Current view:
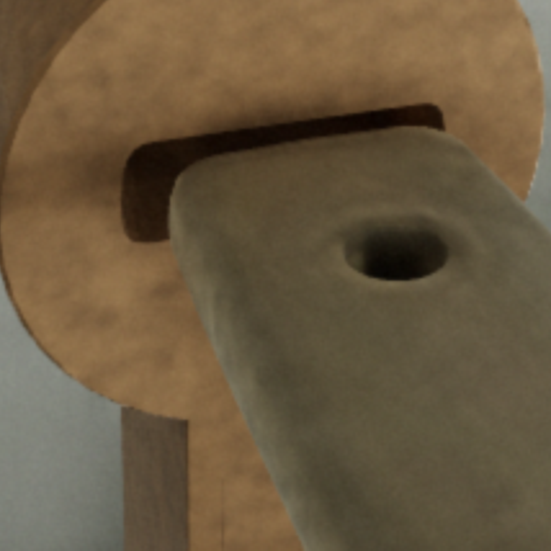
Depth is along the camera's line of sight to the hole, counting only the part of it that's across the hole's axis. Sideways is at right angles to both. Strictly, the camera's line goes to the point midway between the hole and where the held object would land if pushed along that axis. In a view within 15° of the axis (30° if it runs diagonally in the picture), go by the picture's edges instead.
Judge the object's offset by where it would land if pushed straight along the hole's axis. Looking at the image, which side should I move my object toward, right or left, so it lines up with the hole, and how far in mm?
Left, 1.3 mm
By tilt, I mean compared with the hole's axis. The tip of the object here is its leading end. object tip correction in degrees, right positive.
5
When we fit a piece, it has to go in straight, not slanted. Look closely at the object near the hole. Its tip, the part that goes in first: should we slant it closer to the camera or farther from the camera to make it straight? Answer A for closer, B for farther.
A
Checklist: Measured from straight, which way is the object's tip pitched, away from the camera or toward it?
The tip is pitched 8° away from the camera.
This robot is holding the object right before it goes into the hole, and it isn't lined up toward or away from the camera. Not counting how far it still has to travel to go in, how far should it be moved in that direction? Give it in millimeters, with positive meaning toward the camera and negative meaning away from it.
-2.4 mm
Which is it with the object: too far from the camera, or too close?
Too close to the camera, 2.4 mm.
